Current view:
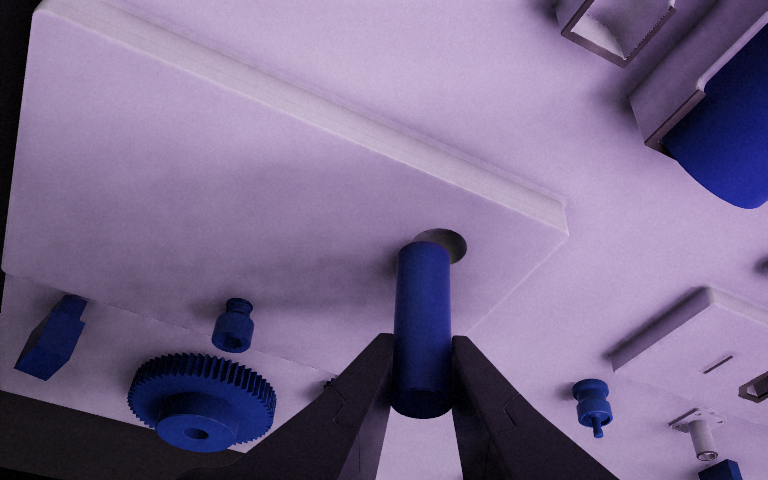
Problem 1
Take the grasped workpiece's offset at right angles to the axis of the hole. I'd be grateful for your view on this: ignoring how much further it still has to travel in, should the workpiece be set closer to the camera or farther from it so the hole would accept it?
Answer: closer

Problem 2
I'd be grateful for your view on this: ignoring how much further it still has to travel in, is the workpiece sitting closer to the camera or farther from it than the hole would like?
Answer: farther

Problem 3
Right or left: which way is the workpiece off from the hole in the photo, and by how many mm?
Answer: Left, 4 mm

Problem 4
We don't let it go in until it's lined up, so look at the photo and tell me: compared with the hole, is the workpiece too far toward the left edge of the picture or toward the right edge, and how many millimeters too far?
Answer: Toward the left edge, 4 mm
